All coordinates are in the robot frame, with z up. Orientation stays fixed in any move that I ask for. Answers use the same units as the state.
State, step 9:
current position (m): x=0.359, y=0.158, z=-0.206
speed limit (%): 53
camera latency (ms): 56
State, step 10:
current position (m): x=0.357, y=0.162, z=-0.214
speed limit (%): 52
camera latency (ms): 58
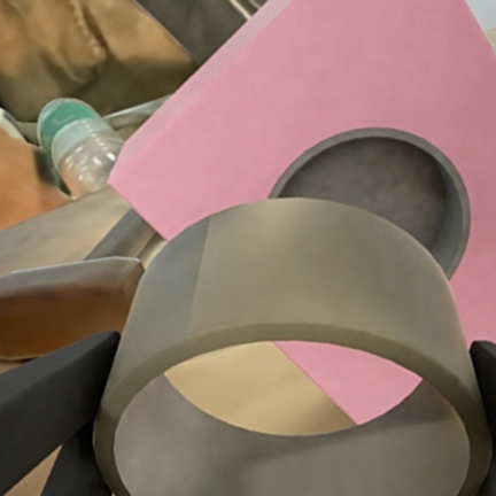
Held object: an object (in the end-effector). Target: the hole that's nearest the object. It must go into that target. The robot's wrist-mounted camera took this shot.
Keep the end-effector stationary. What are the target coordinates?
x=0.357, y=0.162, z=-0.214

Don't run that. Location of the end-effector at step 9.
x=0.359, y=0.158, z=-0.206

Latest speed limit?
52%
